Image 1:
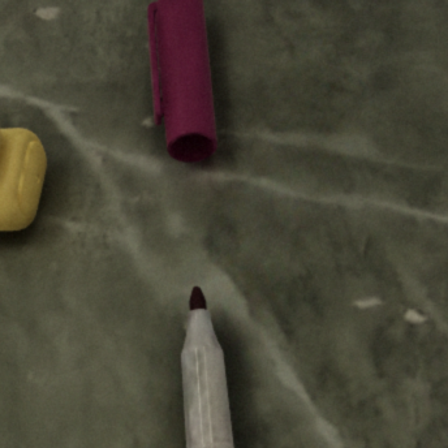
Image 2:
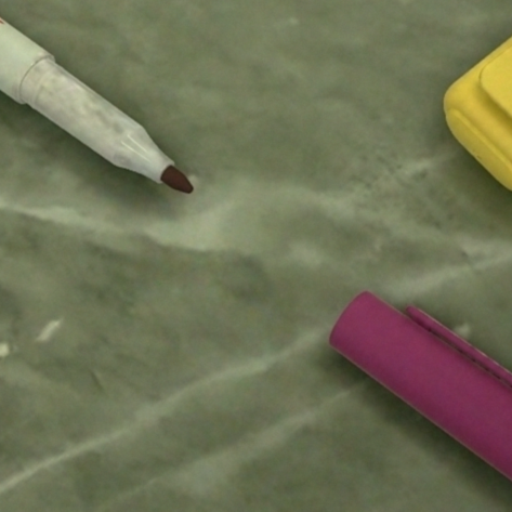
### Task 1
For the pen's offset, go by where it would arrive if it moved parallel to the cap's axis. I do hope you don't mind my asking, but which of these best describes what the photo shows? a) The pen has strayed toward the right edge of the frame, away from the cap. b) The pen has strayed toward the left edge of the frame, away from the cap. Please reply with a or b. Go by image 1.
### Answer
b
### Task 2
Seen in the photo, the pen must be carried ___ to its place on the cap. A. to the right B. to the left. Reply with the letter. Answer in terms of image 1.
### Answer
A
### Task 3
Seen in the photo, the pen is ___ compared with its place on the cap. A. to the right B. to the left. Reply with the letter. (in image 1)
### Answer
B
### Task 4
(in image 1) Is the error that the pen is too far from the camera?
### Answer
No
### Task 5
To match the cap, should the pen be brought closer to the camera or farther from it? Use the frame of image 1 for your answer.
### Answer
Farther
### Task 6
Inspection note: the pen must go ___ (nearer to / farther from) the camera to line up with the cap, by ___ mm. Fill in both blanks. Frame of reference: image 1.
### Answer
Farther from, 1.7 mm
